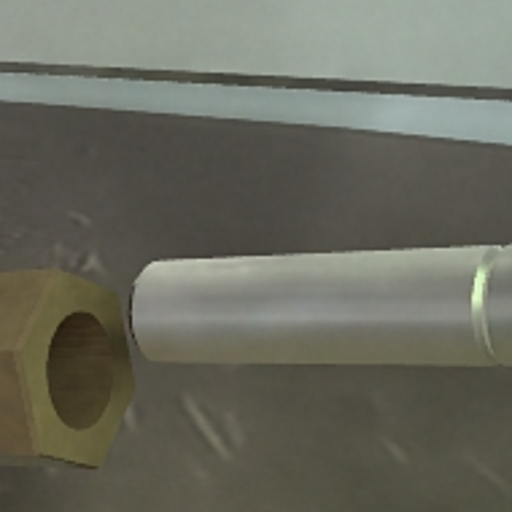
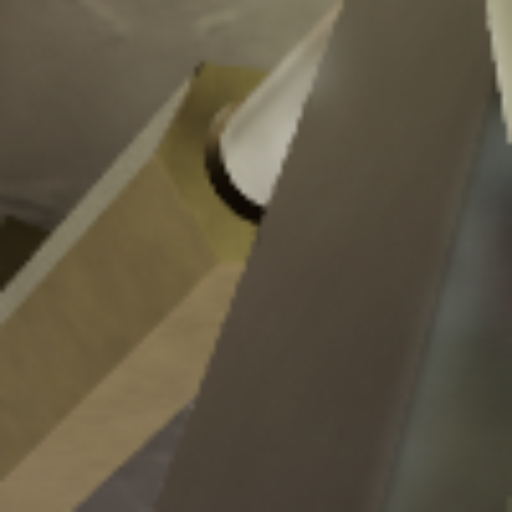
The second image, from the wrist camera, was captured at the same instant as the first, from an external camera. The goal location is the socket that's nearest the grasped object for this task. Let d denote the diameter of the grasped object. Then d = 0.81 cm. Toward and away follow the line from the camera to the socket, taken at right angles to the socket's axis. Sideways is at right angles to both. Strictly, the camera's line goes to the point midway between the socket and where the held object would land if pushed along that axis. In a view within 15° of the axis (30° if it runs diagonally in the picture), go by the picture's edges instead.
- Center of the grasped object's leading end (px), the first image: (150, 311)
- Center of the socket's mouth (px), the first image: (81, 370)
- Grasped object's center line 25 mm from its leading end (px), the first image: (497, 305)
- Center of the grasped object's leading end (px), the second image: (267, 160)
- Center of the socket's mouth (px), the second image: (264, 163)
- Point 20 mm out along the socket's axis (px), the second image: (396, 26)
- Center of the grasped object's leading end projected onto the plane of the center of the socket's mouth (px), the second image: (227, 201)
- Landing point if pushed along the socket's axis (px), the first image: (79, 314)

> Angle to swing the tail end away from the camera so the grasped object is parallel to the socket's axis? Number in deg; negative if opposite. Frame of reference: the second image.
-1

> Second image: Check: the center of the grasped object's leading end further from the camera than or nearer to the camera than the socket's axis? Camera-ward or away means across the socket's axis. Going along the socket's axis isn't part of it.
Nearer
